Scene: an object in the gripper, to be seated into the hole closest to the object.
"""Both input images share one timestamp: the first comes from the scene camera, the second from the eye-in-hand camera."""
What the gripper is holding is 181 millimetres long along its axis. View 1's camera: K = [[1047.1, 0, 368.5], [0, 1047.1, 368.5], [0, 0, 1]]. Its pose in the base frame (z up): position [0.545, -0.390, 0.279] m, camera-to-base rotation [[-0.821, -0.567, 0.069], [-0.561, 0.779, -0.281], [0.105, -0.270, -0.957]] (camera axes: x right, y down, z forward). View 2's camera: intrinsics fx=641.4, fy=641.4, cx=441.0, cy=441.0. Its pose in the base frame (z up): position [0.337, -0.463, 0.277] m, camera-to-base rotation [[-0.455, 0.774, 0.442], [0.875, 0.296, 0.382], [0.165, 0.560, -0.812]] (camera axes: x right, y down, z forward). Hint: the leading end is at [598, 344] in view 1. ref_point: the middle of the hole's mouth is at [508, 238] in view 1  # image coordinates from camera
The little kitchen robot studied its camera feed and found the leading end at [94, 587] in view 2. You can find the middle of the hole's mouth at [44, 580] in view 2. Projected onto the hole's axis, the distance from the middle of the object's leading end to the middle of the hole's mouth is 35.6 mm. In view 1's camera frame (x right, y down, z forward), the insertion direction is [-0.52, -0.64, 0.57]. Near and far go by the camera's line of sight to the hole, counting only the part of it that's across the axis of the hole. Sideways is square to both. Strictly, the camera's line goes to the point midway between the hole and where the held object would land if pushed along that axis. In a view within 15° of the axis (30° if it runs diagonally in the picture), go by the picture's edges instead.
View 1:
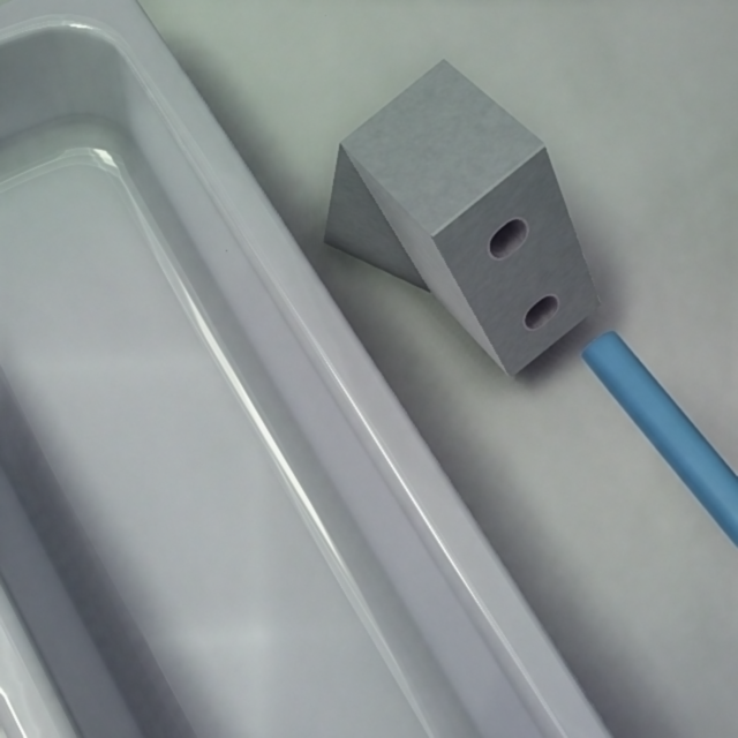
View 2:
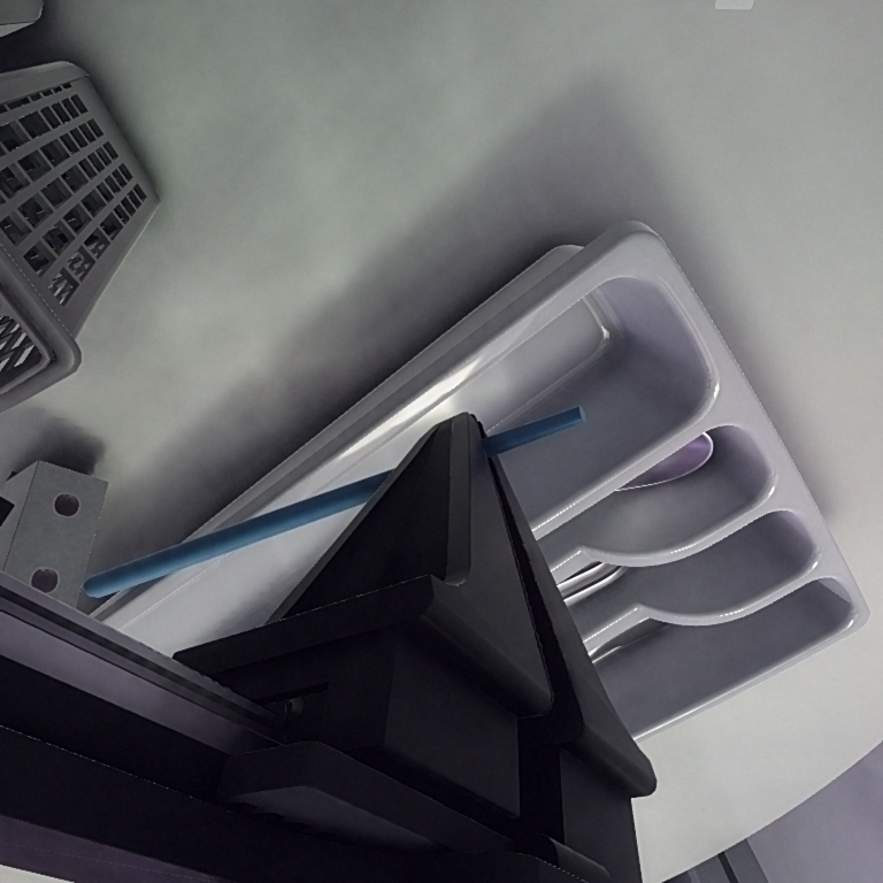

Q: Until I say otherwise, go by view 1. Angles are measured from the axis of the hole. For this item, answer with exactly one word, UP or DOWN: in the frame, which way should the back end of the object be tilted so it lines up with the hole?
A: UP
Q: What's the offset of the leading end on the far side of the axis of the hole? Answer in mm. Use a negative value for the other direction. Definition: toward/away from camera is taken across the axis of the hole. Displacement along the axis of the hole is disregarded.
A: -8.1
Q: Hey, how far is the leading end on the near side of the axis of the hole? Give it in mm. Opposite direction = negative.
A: +8.1
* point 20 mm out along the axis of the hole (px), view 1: [570, 298]
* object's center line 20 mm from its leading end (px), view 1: [667, 428]
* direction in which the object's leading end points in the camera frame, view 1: [-0.47, -0.71, 0.52]
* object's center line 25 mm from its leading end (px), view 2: [137, 572]
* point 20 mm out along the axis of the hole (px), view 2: [67, 571]
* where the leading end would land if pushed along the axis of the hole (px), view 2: [51, 602]
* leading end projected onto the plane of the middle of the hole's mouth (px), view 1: [482, 231]
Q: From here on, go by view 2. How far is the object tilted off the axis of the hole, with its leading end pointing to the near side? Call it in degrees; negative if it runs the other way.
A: +6
